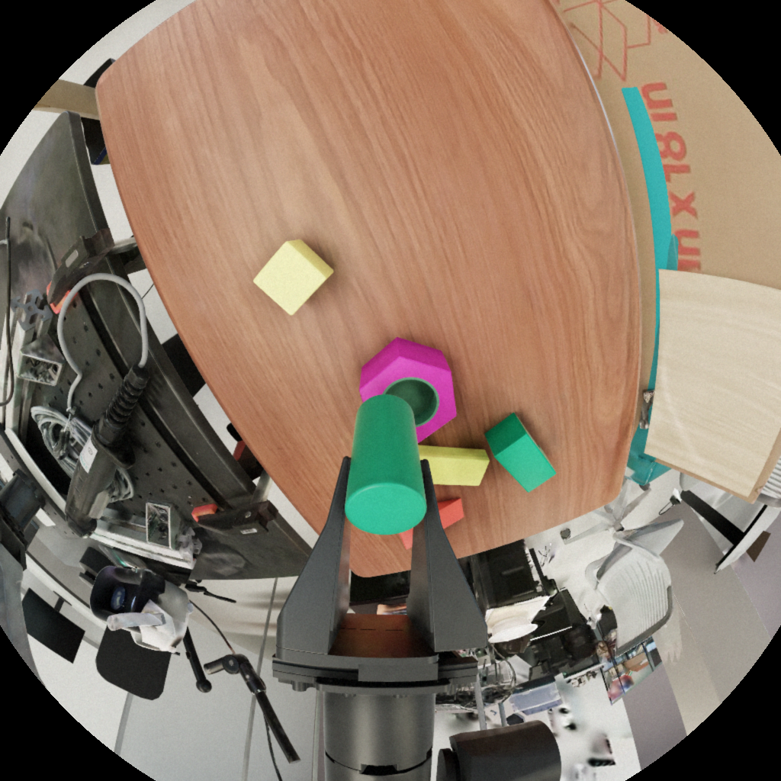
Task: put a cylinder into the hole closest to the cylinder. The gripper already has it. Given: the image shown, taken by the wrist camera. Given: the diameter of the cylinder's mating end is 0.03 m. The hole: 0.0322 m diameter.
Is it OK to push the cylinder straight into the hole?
Not yet. Shift the cylinder 14.2 mm to the right and 6.8 mm further from the camera. Then push it straight in.

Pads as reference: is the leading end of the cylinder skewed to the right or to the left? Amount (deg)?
left, 0.7°

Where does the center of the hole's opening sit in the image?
(409, 403)

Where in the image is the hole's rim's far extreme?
(411, 426)

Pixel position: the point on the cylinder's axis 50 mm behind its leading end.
(386, 489)

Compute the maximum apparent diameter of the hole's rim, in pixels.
54 px

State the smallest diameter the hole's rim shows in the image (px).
46 px

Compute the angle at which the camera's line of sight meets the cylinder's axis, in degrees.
33.4°

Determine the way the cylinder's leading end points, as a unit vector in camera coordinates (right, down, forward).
[-0.02, -0.47, 0.88]

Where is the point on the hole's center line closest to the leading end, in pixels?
(413, 427)

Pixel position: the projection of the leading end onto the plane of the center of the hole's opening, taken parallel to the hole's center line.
(384, 396)

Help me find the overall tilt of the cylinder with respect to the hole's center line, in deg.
0.8°
